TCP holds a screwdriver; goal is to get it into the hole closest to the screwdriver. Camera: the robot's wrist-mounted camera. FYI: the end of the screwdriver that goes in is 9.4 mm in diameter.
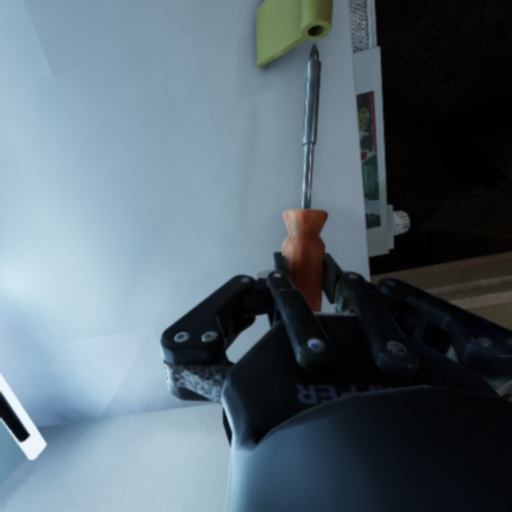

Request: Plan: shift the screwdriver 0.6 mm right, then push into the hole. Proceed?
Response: No. Tilt the screwdriver's rear end 7° away from the camera, pivoting on its leading end. Then make that move, and guide it straight in.
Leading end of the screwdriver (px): (314, 44)
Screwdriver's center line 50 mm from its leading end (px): (309, 130)
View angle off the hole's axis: 62°
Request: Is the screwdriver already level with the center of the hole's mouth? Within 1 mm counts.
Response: No
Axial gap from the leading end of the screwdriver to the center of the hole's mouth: 6.4 mm
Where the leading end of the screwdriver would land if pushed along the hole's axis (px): (315, 31)
